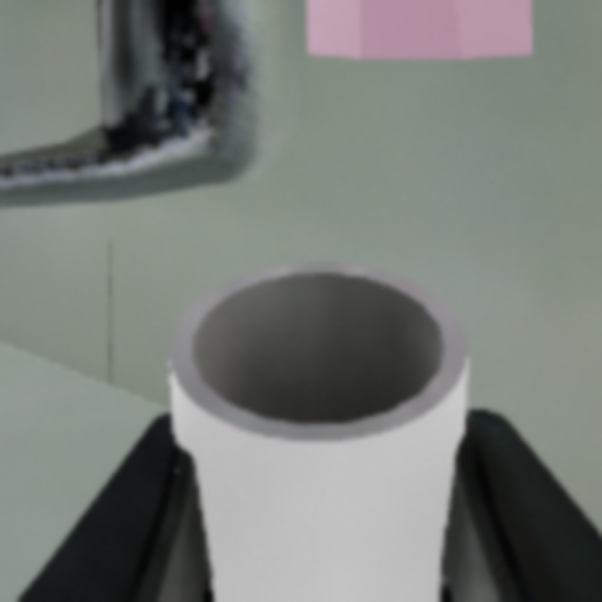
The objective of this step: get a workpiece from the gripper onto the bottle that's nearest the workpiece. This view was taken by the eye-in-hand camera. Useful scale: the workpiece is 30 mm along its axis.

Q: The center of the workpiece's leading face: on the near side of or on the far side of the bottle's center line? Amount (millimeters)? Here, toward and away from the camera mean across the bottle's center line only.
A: Unclear from this view: somewhere between 12.0 mm to the near side and 4.0 mm to the far side. A closer look or another angle would help.
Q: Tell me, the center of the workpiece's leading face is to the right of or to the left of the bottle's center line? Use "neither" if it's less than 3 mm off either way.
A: Left
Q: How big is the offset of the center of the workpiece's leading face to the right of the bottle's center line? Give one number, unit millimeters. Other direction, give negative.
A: -8.7
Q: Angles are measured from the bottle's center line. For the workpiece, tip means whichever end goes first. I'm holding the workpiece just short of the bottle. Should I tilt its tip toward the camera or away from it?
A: Away from the camera.
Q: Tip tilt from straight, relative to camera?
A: 17° toward the camera.
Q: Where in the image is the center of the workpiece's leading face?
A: x=318, y=340
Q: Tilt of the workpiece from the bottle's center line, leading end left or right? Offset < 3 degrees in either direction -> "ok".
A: ok
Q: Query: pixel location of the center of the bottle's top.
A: x=422, y=51
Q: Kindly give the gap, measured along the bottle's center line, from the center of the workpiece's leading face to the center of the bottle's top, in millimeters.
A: 22.9 mm
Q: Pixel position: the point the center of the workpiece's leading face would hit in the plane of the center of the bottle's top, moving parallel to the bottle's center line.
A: x=313, y=53
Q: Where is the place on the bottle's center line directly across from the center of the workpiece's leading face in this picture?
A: x=427, y=338
